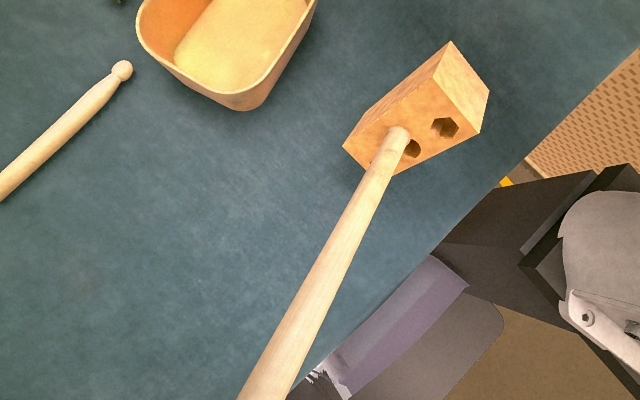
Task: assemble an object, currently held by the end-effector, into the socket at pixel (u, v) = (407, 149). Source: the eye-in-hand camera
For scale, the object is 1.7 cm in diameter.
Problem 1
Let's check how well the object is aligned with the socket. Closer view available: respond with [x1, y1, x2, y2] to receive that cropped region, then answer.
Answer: [340, 100, 450, 210]
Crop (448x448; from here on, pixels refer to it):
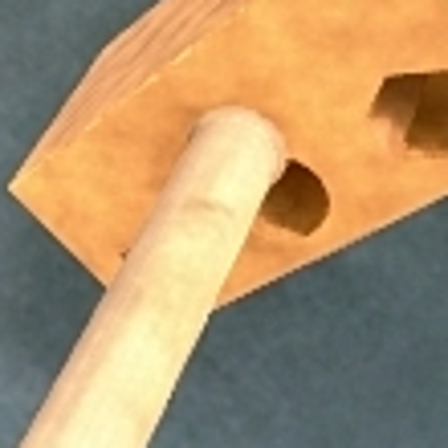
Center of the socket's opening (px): [276, 199]
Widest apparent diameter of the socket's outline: 105 px
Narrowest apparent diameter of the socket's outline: 82 px
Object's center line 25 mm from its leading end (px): [187, 242]
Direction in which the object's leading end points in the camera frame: [0.46, -0.70, 0.55]
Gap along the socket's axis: 2 mm
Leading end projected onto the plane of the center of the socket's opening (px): [238, 145]
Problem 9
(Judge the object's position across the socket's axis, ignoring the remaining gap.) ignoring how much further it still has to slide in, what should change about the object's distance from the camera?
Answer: make it farther
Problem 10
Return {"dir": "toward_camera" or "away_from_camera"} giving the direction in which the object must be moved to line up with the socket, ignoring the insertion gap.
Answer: {"dir": "away_from_camera"}
